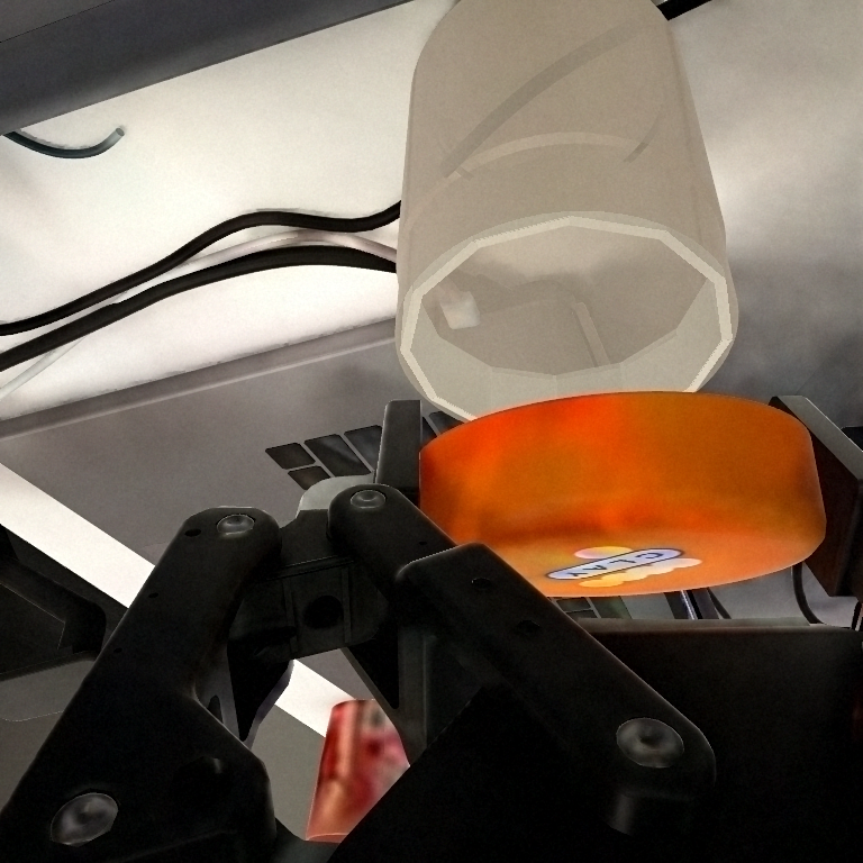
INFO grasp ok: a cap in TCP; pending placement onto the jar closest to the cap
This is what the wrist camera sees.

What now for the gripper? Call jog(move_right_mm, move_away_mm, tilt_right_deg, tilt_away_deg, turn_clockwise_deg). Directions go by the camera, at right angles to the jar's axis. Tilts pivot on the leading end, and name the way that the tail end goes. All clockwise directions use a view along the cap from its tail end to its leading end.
jog(-5.6, -7.8, 0, -15, 0)
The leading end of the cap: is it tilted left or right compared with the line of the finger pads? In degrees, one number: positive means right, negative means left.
0
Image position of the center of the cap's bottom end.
[603, 465]
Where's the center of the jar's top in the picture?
[562, 344]
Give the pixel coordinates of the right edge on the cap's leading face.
[806, 450]
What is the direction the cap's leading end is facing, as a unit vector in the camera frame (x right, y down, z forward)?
[-0.01, -0.94, 0.35]
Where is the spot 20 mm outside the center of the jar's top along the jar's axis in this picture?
[568, 427]
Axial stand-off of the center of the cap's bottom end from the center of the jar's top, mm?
24.1 mm
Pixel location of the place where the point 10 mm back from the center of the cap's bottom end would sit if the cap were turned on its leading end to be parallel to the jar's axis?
[607, 512]
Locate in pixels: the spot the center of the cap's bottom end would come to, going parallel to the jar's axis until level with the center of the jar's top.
[593, 366]
